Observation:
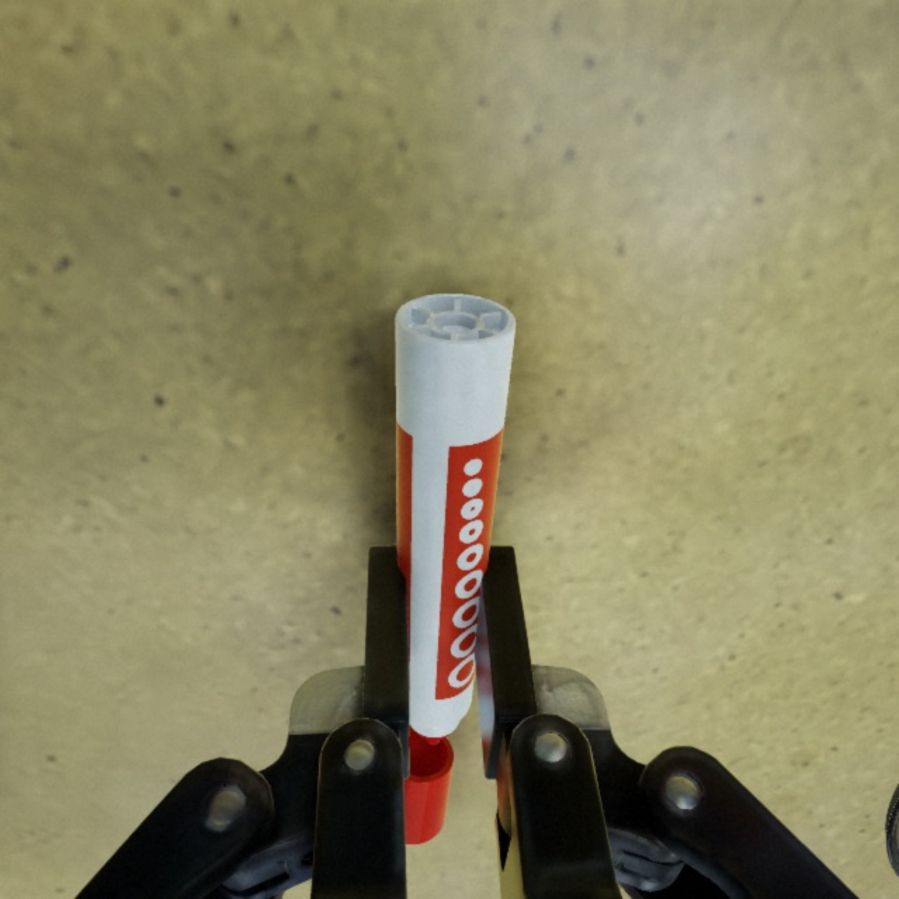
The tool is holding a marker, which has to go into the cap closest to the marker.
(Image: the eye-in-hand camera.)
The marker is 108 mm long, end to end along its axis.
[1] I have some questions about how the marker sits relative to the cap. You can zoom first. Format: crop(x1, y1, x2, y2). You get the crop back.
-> crop(320, 600, 590, 870)
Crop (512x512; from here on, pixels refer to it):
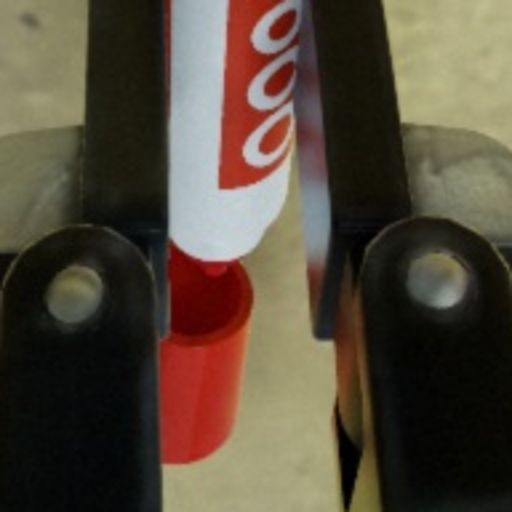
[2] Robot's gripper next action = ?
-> Tilt the marker's back end 4° to the right and 6° further from the camera, pivoting on its leading end. Shift the marker 2.3 mm to the left and 2.5 mm further from the camera. Then guide it straight in.
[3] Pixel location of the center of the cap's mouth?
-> (190,290)
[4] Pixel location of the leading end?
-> (213,264)
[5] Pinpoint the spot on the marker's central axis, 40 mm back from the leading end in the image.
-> (225,45)
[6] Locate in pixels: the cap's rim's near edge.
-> (182,335)
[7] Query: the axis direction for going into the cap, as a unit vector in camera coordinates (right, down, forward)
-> [-0.13, 0.87, 0.48]
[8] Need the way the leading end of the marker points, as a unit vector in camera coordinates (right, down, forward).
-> [-0.05, 0.82, 0.57]
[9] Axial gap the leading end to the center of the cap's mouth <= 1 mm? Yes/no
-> No
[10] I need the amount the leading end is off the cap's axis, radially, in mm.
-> 3.4 mm
